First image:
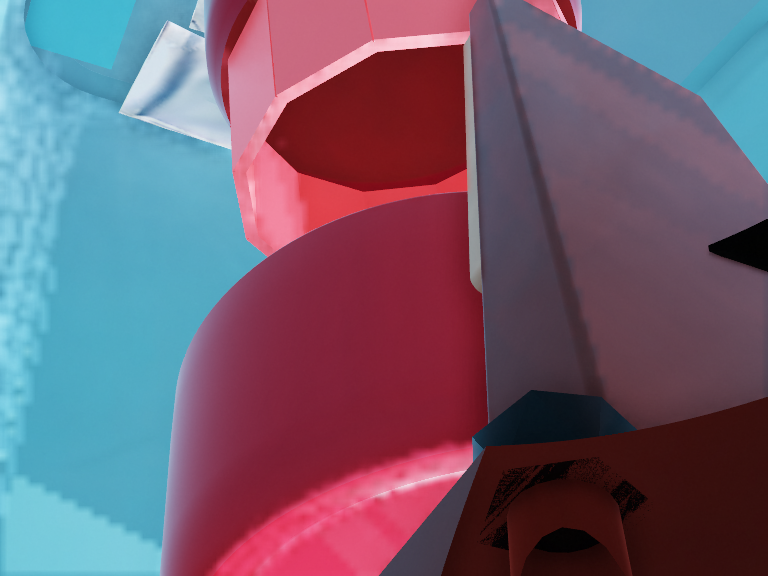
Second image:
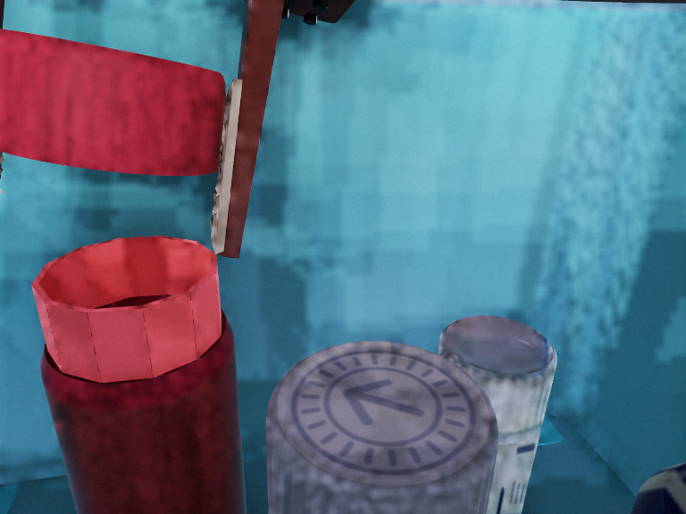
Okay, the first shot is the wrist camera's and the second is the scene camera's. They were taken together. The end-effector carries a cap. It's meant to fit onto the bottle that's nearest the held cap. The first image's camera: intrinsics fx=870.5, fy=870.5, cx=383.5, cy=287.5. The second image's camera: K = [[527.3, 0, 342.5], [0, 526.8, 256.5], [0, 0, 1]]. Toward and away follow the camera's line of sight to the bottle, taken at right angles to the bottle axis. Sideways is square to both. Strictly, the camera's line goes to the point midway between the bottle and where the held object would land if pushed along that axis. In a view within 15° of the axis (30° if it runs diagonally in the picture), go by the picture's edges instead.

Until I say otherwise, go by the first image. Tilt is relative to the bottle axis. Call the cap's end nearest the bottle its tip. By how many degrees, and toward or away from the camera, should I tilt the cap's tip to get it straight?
12.7 degrees, toward the camera.

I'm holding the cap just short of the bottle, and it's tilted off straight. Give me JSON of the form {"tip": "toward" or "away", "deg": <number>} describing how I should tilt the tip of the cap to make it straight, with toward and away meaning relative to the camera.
{"tip": "toward", "deg": 12.7}

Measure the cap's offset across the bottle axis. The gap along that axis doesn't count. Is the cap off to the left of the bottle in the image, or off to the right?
It's off to the left.

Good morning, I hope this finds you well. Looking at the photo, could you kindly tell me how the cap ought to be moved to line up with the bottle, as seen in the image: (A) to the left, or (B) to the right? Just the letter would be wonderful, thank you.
B

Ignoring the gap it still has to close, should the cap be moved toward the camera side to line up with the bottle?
No
